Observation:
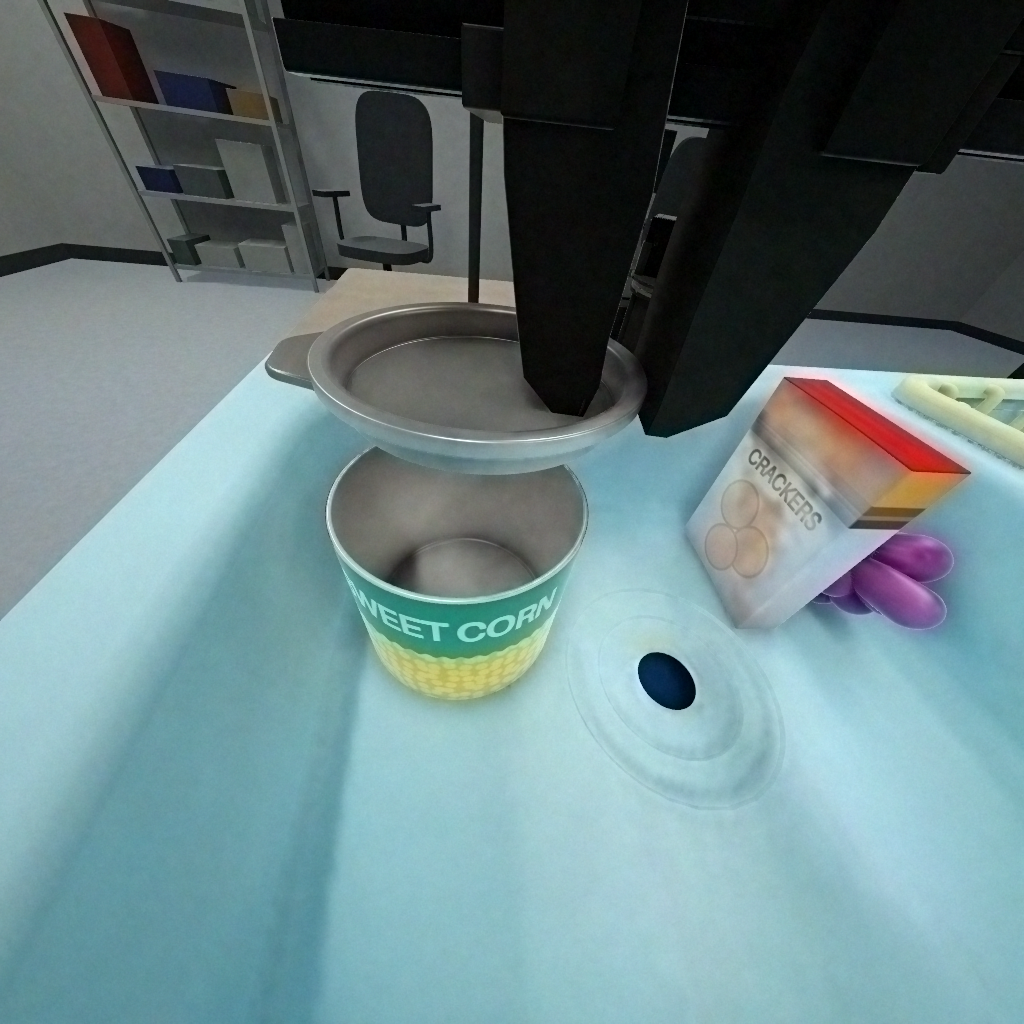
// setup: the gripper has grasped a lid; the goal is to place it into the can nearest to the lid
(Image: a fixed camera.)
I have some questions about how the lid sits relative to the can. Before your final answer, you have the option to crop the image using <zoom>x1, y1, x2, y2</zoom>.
<zoom>140, 210, 650, 720</zoom>
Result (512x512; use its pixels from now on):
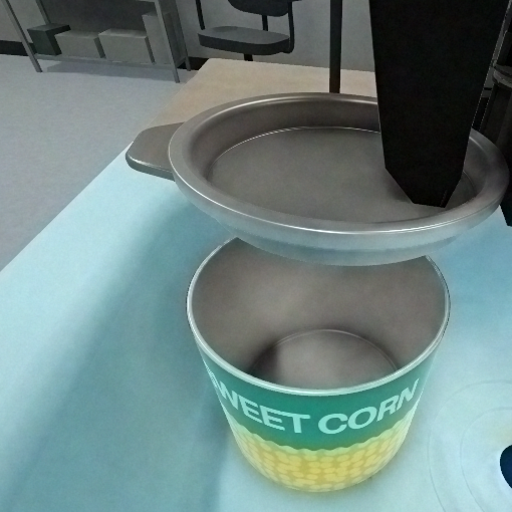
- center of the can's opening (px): x=325, y=281
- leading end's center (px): x=345, y=184
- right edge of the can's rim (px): x=443, y=285
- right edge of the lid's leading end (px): x=471, y=190
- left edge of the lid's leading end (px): x=209, y=176
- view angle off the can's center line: 48°
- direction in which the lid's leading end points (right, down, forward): [-0.09, 0.70, 0.71]
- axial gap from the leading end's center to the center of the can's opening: 21.2 mm
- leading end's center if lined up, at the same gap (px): x=325, y=199
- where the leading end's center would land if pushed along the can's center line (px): x=341, y=263
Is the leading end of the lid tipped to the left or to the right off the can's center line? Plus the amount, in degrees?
1° right
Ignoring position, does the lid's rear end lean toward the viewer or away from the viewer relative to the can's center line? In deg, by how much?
1° toward
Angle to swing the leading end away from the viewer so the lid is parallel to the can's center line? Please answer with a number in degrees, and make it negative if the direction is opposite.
-1
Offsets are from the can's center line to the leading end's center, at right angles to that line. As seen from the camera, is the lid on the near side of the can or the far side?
far
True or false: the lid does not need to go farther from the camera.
True
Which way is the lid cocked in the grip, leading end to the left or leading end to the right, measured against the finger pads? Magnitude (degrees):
0°
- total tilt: 1°
